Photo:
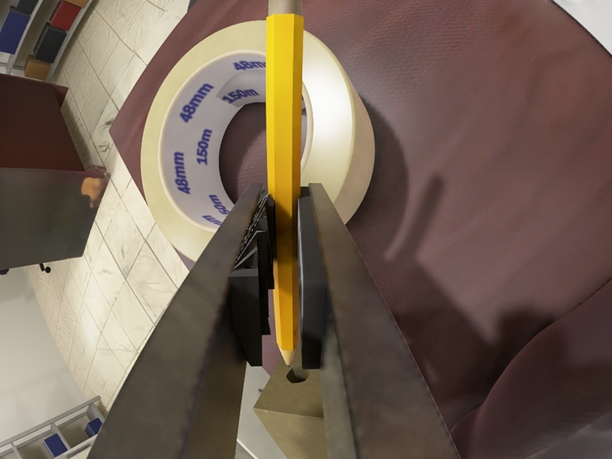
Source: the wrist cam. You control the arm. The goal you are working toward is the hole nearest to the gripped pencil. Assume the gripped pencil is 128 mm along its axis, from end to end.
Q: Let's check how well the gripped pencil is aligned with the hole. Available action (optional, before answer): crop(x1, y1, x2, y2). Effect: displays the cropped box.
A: crop(250, 310, 360, 420)
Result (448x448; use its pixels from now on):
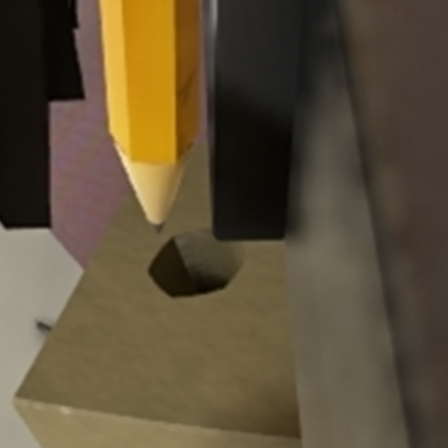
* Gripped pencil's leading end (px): [158, 231]
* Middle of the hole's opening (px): [197, 261]
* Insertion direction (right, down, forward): [0.26, 0.92, 0.30]
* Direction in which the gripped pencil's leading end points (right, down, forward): [-0.02, 0.86, 0.51]
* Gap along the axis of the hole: 6 mm
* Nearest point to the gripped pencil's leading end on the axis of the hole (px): [182, 225]
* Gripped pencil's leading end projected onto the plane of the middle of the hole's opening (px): [174, 267]
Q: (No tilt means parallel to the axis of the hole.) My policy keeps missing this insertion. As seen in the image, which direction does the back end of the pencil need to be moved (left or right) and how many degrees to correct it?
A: Left, 11 degrees
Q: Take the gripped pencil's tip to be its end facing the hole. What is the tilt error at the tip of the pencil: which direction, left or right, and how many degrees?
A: Left, 11°
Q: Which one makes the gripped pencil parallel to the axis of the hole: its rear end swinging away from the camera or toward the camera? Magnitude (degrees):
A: Away, 17 degrees
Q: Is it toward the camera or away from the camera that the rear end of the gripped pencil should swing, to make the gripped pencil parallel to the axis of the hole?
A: Away
